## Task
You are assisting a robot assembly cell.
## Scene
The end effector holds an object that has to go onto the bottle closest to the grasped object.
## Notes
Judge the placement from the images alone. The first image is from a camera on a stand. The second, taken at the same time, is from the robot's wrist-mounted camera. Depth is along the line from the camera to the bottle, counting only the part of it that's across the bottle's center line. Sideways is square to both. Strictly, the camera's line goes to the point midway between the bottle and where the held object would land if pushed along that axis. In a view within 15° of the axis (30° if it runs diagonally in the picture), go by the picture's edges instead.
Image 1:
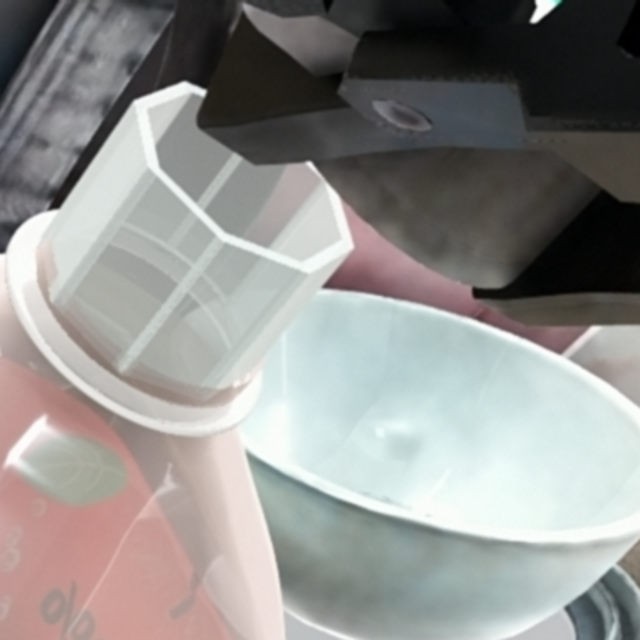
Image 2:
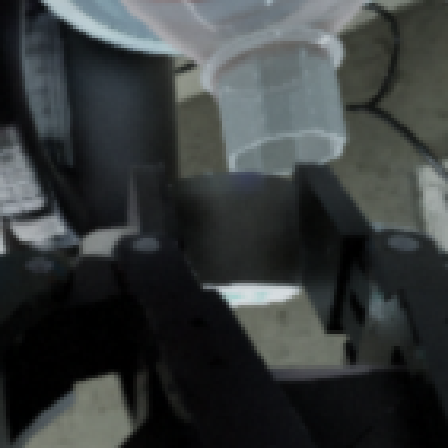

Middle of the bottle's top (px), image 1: (246, 173)
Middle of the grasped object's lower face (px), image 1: (399, 172)
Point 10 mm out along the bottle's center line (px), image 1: (302, 101)
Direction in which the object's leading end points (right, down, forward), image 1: [-0.56, 0.58, 0.59]
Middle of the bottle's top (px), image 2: (285, 155)
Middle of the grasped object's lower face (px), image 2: (223, 193)
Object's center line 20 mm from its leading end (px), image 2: (227, 280)
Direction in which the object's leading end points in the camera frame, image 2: [0.00, -0.98, 0.20]
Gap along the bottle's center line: 7 mm
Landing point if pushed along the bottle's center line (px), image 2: (219, 164)
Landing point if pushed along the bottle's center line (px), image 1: (359, 219)
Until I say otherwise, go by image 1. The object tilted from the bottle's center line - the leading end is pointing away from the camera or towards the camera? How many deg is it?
Towards, 3 deg
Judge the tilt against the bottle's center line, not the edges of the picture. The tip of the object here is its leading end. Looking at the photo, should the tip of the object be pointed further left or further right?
It should be pointed further right.
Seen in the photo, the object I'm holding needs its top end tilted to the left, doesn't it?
Yes
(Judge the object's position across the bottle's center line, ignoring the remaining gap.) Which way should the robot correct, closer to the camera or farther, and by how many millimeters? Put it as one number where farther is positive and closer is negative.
-8 mm
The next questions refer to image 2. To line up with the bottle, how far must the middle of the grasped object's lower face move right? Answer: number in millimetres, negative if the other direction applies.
15
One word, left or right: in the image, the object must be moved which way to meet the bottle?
right
